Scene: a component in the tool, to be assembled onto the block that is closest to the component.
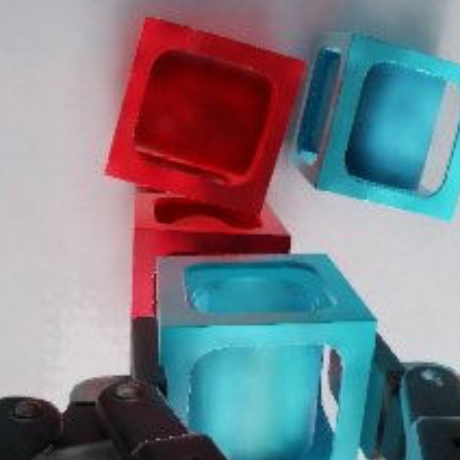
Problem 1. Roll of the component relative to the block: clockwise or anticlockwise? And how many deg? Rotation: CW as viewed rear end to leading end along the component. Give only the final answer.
2° anticlockwise
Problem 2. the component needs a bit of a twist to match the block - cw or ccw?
cw
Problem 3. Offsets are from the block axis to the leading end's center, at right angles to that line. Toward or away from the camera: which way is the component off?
Away from the camera
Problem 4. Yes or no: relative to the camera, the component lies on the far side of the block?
Yes
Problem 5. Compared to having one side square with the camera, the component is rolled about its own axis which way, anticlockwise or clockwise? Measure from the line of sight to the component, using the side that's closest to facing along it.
Clockwise
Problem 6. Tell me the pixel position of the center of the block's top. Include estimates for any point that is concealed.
[208, 306]
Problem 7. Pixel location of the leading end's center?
[239, 334]
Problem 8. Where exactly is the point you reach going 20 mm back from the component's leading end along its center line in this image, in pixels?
[252, 368]
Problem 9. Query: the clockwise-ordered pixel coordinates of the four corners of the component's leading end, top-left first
[155, 255], [326, 252], [313, 402], [155, 409]
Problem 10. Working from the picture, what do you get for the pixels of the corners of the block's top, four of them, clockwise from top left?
[132, 228], [293, 233], [277, 377], [128, 374]
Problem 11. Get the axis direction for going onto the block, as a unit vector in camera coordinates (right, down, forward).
[0.04, -0.28, 0.96]
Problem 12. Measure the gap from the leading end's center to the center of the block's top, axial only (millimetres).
17
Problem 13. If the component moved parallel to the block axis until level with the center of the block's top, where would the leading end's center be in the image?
[232, 309]
